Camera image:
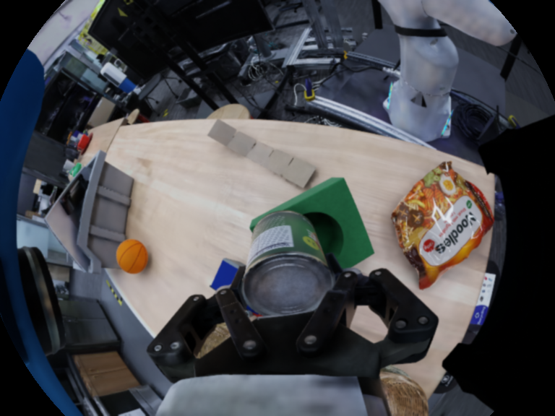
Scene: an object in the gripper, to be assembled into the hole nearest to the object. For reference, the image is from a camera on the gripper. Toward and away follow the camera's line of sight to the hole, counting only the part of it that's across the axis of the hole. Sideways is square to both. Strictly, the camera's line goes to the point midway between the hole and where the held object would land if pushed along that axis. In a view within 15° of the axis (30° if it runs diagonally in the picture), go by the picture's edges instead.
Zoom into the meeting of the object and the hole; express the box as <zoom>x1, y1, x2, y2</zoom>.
<zoom>220, 130, 420, 330</zoom>
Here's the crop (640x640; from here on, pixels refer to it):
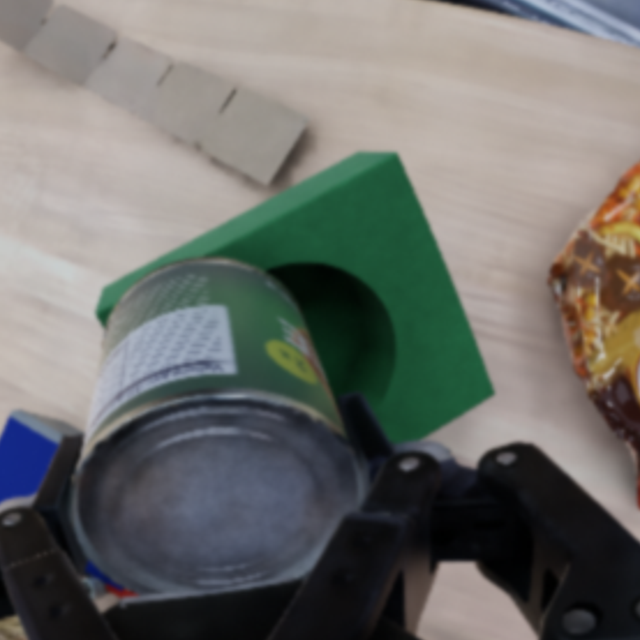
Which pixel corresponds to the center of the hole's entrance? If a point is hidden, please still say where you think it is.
[300, 362]
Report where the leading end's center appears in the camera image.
[206, 353]
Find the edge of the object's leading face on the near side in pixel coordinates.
[157, 267]
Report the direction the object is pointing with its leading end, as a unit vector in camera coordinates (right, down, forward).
[-0.01, -0.35, 0.94]
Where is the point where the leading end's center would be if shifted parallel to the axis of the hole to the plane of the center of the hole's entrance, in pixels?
[204, 345]
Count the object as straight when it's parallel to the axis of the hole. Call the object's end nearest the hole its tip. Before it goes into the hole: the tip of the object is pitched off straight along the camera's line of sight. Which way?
Toward the lens
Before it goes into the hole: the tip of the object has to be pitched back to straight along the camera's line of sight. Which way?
Away from the lens
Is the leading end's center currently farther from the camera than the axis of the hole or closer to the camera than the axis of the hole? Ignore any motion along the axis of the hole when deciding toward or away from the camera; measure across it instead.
Closer
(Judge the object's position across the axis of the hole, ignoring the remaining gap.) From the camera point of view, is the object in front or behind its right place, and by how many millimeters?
In front, 21.2 mm
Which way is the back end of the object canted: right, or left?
It's canted left.
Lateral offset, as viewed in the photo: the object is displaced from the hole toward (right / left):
Left
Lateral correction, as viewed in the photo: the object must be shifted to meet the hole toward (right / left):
Right
